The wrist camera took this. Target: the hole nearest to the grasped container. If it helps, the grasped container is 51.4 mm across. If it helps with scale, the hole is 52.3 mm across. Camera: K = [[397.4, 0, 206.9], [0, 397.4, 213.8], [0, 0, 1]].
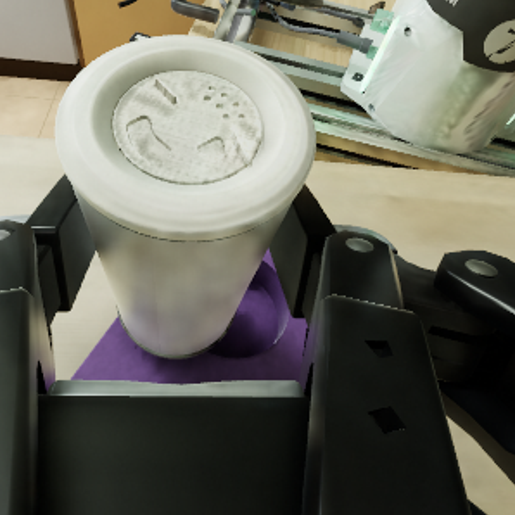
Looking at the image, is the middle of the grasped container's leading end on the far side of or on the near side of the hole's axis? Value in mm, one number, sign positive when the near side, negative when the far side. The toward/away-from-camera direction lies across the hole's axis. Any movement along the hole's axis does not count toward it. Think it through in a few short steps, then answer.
Leading end at (177, 296), hole at (231, 298)
Gap along the axis ≈ 4.6 mm
Pushed straight in, it lands at (177, 301)
Its miss has a component of 14.1 px to the near side
Scale that way ≈ 2.09 px/mm
Offset = 14.1 / 2.09 = 6.7 mm
Answer: +6.7

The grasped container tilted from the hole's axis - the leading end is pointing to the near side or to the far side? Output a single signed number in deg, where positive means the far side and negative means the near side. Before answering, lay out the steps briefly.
If it were straight, the grasped container would be seen about 25° from end-on
It's seen about 18° from end-on
Its upper end leans 25 - 18 = 7° to the near side, so its leading end points to the far side
Answer: +7

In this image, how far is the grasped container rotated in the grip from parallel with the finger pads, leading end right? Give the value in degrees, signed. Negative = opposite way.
-1
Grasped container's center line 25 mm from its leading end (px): (178, 275)
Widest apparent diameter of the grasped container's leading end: 120 px
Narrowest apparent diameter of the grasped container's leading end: 116 px
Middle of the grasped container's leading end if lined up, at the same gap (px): (233, 294)
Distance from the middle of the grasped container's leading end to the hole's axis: 24.4 mm
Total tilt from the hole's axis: 7°
